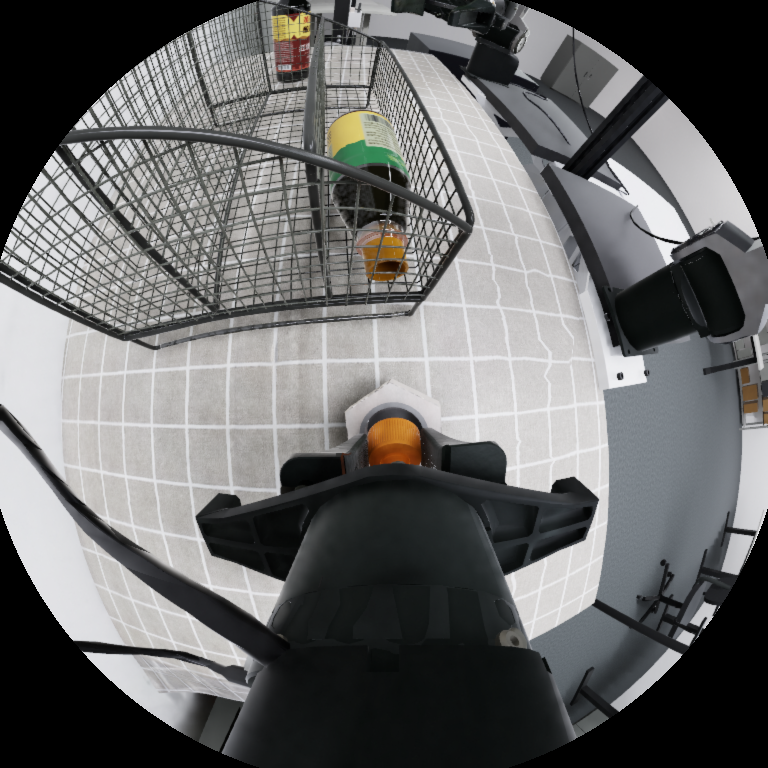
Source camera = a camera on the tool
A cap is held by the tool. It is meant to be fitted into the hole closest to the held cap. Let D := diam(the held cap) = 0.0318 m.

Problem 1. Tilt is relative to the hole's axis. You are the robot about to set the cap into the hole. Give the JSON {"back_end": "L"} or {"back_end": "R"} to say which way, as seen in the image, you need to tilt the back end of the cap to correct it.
{"back_end": "L"}
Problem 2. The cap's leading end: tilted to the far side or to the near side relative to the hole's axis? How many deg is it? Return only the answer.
21.4 degrees to the near side
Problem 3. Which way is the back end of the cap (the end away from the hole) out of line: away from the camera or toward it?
Away from the camera
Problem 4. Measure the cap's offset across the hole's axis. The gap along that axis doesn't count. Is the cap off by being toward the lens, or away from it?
Toward the lens, 1.8 mm.
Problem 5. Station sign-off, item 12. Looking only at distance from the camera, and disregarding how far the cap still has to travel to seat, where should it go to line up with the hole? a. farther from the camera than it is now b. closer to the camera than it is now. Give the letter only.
a
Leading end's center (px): (393,437)
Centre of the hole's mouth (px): (393,436)
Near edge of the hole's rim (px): (400,408)
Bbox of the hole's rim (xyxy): [364, 407, 423, 463]
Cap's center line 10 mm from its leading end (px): (394,449)
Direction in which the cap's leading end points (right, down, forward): [-0.02, -0.53, 0.85]
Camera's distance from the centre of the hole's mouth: 17.6 cm
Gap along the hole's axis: 7.2 mm
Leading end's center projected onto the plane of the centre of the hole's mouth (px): (394,433)
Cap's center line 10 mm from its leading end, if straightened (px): (392,443)
